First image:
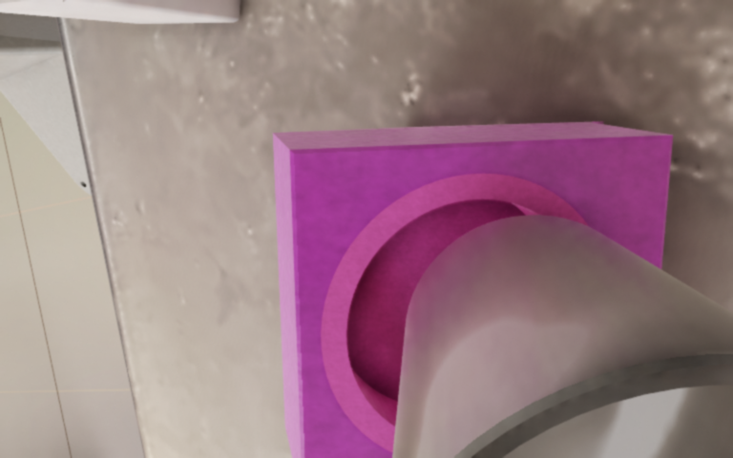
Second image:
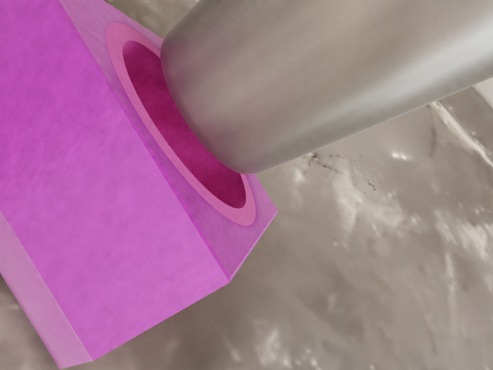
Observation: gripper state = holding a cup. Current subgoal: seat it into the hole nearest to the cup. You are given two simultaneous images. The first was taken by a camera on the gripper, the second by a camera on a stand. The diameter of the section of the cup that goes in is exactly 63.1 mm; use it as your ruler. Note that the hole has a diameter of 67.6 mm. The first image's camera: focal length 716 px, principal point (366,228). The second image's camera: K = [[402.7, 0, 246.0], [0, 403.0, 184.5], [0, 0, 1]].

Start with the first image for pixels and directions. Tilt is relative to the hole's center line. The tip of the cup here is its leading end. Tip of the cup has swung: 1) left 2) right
2
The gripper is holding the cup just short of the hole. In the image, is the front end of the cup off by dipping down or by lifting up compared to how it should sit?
up
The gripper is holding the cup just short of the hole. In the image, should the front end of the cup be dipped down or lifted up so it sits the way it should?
down
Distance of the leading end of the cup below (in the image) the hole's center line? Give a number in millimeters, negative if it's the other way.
-3.1
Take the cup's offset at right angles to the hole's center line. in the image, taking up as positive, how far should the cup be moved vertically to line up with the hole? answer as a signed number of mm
-3.1 mm
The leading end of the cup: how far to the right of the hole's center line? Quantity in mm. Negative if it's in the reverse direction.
9.8
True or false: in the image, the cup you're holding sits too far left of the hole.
False
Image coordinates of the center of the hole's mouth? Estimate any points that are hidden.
(473,325)
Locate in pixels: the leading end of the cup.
(522,323)
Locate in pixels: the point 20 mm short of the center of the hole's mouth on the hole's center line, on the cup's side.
(503,355)
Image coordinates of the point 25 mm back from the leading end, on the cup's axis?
(546,371)
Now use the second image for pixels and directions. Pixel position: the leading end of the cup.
(215,106)
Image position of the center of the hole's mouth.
(191,125)
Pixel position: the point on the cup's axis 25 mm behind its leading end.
(271,69)
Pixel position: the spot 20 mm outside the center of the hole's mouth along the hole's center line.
(238,92)
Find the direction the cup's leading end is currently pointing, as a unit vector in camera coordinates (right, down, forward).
[-0.80, 0.43, 0.42]
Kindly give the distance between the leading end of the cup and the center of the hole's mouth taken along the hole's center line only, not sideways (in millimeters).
8.8
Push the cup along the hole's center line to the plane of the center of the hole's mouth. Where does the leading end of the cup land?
(195,119)
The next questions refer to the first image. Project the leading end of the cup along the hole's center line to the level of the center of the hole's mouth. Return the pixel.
(508,311)
